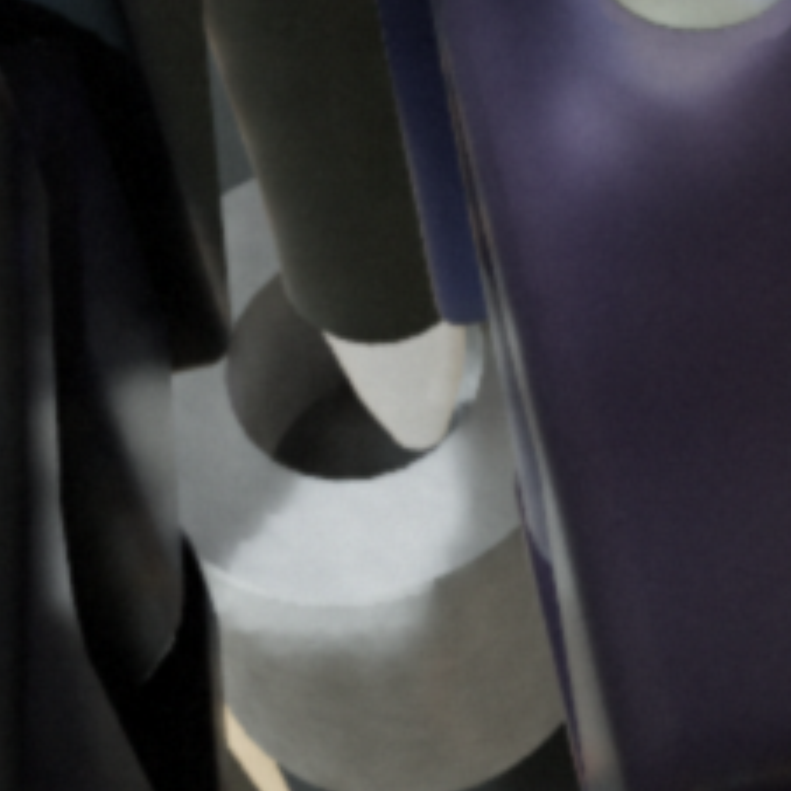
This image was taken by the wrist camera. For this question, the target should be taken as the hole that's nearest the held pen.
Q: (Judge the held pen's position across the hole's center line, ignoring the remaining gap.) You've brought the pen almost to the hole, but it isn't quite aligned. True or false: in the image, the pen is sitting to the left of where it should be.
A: False
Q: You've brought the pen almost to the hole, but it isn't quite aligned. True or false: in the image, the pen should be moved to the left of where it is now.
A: True
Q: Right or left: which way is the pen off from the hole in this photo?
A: It's off to the right.
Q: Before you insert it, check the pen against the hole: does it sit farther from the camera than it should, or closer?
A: Closer
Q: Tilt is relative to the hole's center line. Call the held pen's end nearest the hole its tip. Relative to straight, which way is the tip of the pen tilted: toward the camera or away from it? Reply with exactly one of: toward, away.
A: toward
